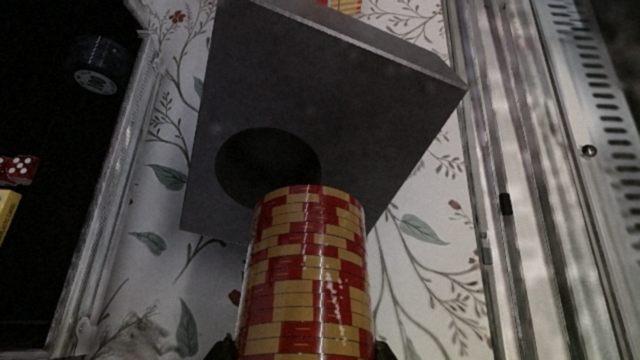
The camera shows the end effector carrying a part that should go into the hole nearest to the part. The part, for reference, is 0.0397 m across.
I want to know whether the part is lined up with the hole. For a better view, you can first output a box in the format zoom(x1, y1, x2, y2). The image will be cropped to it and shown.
zoom(170, 30, 500, 360)
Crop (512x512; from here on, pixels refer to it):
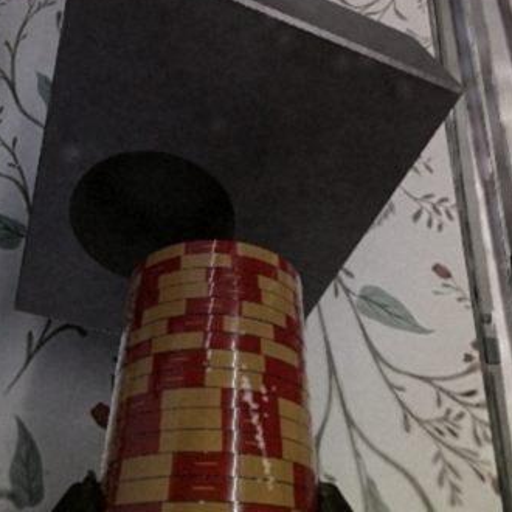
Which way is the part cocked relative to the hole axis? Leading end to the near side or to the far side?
near side
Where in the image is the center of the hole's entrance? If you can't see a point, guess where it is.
(153, 223)
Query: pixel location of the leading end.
(216, 289)
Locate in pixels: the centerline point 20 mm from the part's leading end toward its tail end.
(213, 371)
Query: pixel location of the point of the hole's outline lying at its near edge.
(157, 151)
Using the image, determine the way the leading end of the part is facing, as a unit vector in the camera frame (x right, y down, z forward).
[0.01, -0.80, 0.60]
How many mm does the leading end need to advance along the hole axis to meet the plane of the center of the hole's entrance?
25.0 mm
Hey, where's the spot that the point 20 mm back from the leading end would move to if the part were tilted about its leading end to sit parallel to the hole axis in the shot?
(214, 358)
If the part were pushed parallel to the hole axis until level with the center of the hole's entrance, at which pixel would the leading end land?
(218, 225)
